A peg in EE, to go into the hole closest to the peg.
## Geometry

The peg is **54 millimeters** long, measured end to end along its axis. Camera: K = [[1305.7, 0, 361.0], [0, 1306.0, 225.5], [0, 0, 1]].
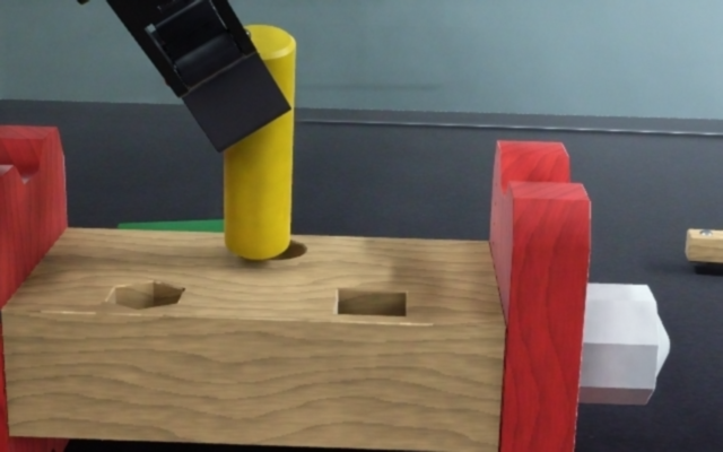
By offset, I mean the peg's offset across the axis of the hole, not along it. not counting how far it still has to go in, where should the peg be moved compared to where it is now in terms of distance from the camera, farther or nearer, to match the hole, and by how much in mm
farther, 7.8 mm
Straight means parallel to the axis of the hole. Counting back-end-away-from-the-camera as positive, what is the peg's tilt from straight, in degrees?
-17 degrees
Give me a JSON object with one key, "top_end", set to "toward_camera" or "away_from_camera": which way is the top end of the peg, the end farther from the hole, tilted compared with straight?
{"top_end": "toward_camera"}
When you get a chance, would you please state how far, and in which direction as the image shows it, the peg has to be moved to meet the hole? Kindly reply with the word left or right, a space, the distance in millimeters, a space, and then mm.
right 3.8 mm
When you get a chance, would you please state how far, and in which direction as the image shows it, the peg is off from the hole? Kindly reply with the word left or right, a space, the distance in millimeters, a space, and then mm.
left 3.8 mm
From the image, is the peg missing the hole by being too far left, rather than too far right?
Yes
